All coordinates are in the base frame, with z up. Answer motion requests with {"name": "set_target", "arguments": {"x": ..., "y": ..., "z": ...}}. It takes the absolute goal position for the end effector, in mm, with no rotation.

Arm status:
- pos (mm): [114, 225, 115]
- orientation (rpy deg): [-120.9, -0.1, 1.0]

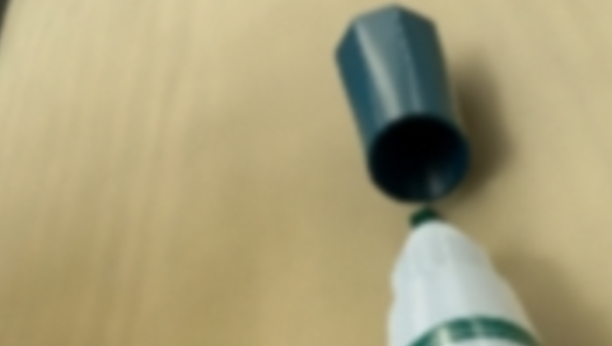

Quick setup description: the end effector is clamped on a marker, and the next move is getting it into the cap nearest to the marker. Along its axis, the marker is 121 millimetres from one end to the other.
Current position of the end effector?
[114, 225, 115]
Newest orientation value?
[-120.9, -0.1, 1.0]
